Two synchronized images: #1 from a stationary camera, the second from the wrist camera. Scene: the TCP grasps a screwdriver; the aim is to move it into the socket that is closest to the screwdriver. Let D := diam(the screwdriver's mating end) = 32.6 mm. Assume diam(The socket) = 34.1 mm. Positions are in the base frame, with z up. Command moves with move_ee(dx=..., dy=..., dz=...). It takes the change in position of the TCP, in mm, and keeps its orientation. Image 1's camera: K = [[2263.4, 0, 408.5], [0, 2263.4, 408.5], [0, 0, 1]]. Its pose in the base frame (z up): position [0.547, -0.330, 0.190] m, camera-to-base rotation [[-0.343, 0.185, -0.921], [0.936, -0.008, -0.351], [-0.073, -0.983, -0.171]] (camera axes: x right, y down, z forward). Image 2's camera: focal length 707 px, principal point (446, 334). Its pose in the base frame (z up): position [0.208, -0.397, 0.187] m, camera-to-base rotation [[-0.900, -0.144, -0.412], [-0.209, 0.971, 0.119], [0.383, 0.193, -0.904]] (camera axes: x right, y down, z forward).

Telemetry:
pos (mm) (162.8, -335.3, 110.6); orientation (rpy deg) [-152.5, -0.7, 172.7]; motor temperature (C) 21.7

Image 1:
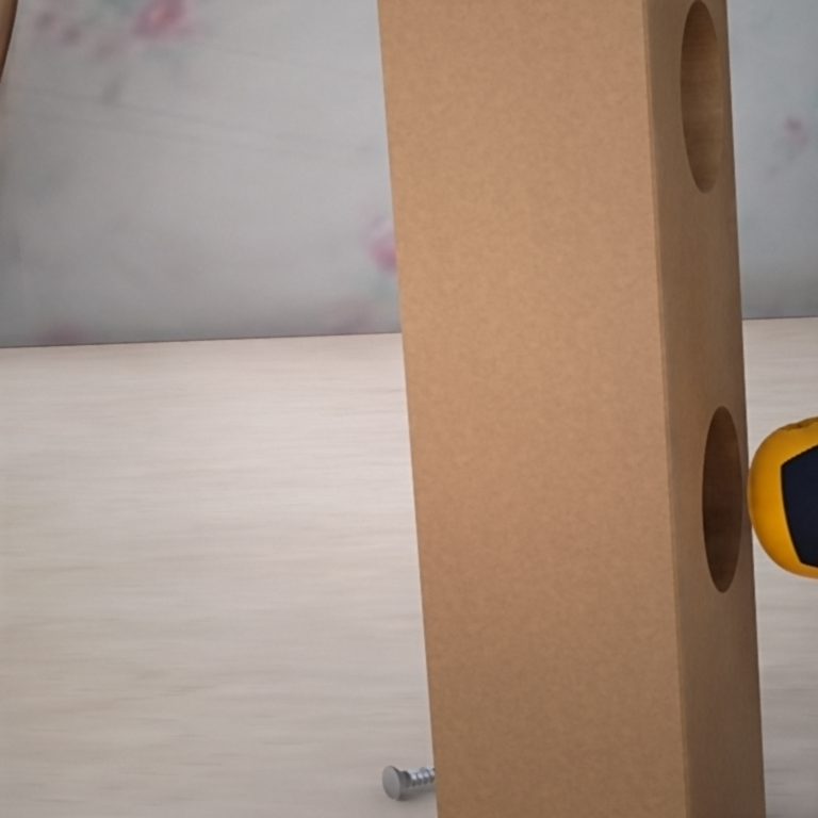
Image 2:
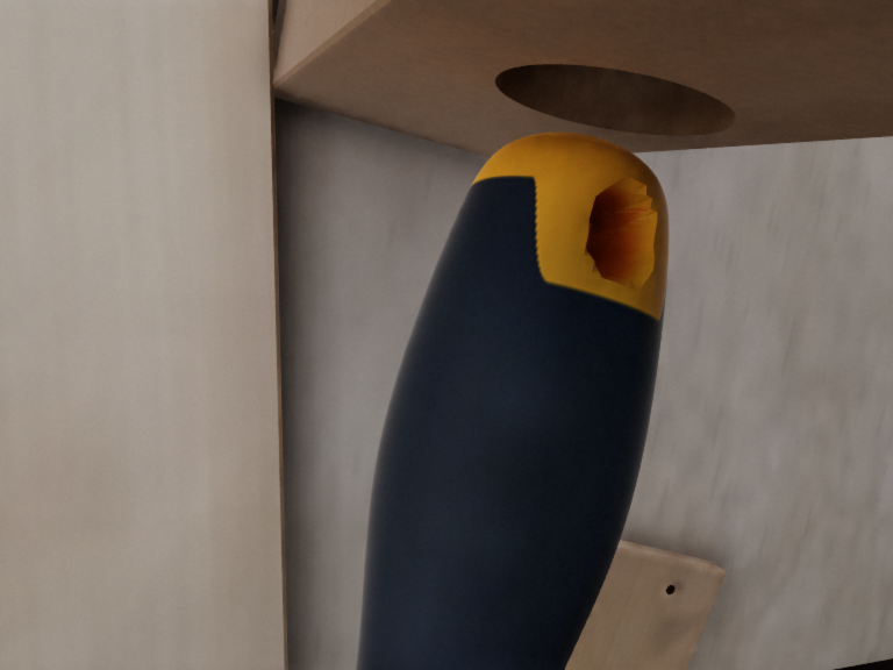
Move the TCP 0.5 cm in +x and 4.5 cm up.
move_ee(dx=5.0, dy=0.0, dz=45.0)
